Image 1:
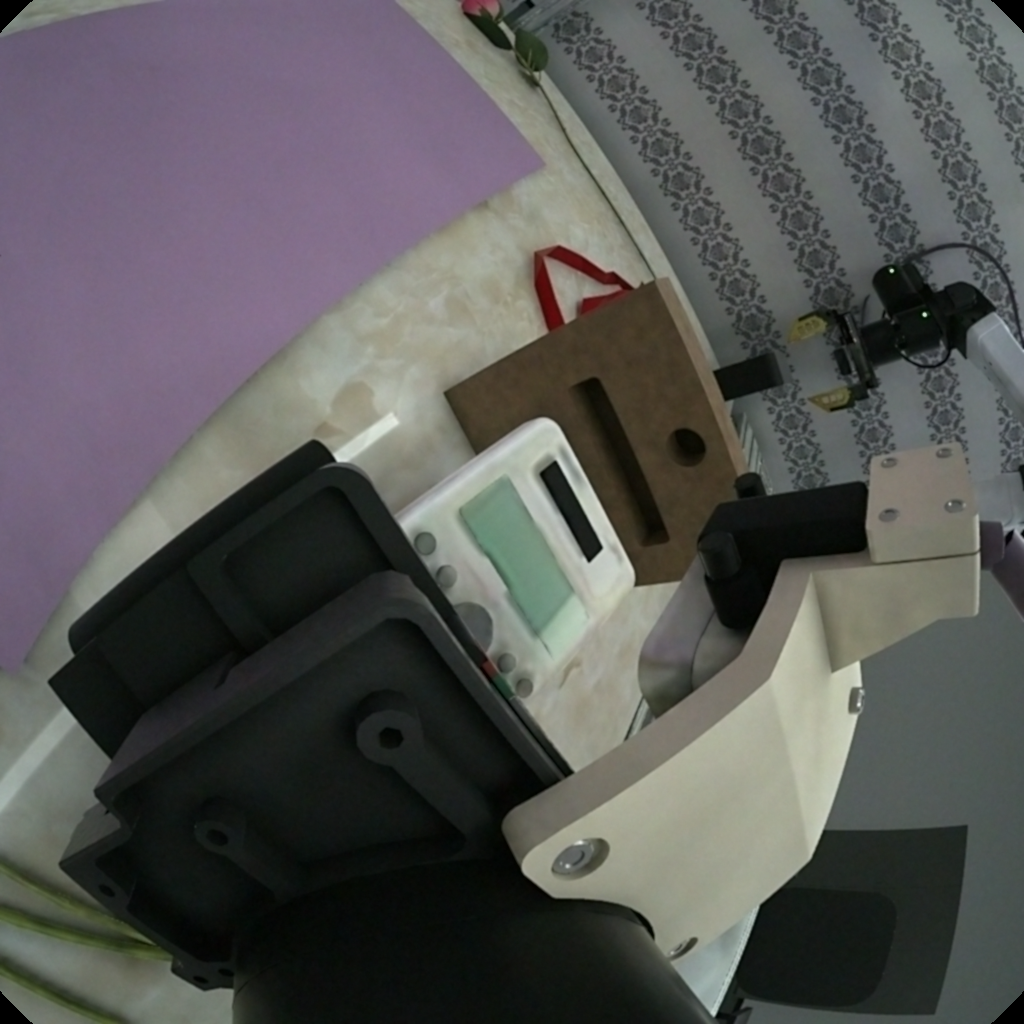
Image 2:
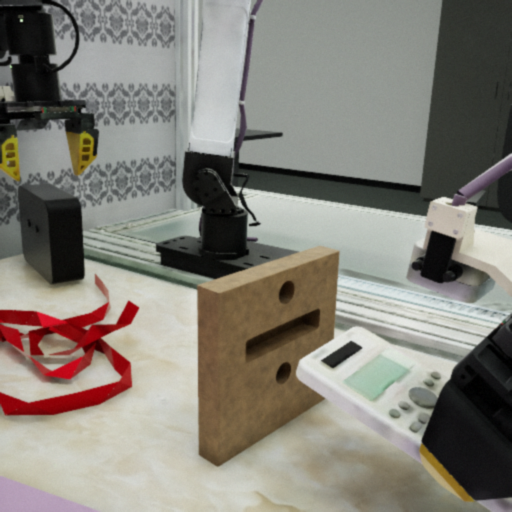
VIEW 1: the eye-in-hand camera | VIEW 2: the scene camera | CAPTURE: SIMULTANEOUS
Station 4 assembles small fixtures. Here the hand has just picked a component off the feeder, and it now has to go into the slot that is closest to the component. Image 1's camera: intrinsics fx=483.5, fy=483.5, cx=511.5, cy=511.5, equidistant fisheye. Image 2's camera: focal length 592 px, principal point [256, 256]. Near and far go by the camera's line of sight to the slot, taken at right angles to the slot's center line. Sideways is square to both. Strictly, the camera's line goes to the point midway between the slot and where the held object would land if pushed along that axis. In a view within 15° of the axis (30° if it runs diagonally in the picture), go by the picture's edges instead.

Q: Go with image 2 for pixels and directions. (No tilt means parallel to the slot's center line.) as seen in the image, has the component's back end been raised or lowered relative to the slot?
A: it's been lowered.

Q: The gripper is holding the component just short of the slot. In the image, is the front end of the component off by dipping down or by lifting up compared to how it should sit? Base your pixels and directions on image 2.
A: up

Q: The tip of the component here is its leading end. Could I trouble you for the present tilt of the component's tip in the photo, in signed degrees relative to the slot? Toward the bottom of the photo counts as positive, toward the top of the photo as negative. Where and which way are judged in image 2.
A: -10°

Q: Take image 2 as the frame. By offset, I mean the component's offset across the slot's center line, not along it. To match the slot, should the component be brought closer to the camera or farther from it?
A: Farther

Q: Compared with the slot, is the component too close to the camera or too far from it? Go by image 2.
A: Too close

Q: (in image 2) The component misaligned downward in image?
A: No

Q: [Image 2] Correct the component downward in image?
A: Yes

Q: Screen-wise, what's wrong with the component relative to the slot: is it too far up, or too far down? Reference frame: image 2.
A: It's too far up on the screen.

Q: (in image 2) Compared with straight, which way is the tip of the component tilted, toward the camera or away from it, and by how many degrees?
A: Toward the camera, 10°
